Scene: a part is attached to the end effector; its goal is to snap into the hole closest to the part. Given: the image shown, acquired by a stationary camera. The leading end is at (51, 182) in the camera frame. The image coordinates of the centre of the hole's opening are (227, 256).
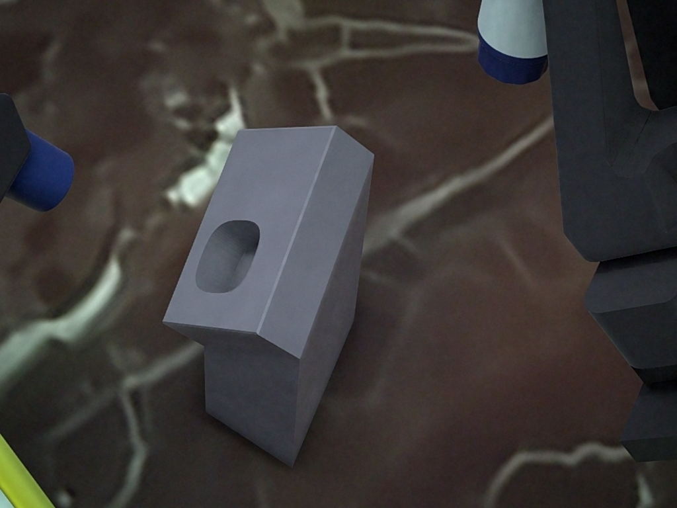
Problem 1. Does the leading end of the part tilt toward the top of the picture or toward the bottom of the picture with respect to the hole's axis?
Up
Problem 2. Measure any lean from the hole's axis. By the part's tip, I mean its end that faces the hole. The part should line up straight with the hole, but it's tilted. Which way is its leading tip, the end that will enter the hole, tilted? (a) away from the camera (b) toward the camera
a
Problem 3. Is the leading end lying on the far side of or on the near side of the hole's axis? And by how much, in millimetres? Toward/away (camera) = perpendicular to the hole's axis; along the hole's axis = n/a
Far side, 0.6 mm
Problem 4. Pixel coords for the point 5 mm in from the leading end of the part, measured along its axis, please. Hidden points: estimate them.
(36, 174)
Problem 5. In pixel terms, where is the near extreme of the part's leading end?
(68, 192)
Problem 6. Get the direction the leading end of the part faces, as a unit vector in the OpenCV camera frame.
[0.60, 0.34, 0.73]
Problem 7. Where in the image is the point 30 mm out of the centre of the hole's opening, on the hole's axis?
(146, 205)
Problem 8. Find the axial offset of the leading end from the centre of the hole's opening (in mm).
56.0 mm
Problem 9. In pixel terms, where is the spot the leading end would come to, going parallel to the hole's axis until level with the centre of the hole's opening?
(211, 278)
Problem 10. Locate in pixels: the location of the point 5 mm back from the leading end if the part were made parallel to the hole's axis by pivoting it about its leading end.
(35, 172)
